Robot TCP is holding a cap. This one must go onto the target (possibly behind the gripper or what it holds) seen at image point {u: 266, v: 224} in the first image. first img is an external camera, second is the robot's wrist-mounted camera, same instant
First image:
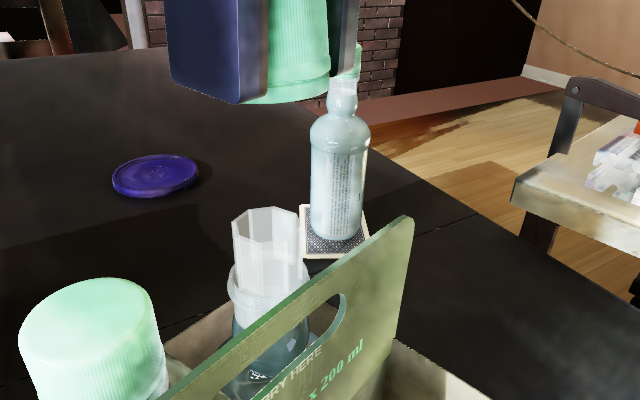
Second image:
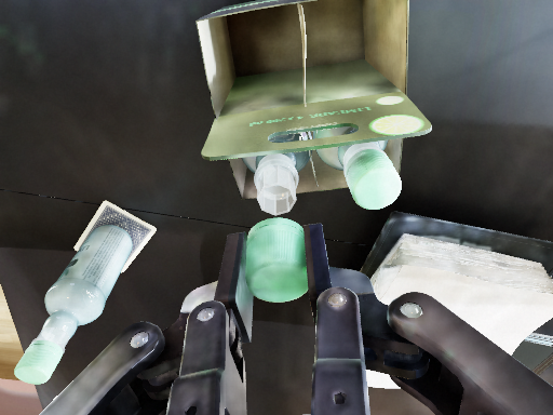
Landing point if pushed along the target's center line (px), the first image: (279, 233)
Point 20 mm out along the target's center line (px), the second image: (277, 222)

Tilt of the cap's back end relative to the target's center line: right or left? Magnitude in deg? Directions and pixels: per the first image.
4° left

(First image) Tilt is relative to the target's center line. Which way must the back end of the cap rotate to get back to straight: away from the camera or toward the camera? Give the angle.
Toward the camera, 4°

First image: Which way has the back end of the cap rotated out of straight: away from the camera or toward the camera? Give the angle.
Away from the camera, 4°
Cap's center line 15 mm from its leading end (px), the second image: (278, 267)
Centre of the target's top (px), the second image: (276, 199)
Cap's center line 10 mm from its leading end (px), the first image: (271, 45)
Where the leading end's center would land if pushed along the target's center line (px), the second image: (276, 190)
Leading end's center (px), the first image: (276, 90)

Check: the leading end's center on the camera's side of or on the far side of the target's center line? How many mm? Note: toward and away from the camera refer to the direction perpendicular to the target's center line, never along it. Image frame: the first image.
4.4 mm to the camera's side

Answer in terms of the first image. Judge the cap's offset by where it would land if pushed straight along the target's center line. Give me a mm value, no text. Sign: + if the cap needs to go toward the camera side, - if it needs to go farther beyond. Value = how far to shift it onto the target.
-4.4

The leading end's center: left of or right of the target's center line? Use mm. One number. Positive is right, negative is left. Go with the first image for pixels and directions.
3.5

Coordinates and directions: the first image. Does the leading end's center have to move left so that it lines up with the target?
Yes
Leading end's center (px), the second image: (277, 239)
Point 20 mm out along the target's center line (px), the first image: (264, 161)

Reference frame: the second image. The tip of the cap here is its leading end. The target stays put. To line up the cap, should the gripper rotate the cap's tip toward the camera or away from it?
Rotate the tip 6° away from the camera.

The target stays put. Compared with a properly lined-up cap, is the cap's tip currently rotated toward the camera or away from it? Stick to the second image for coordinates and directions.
The tip is rotated 6° toward the camera.
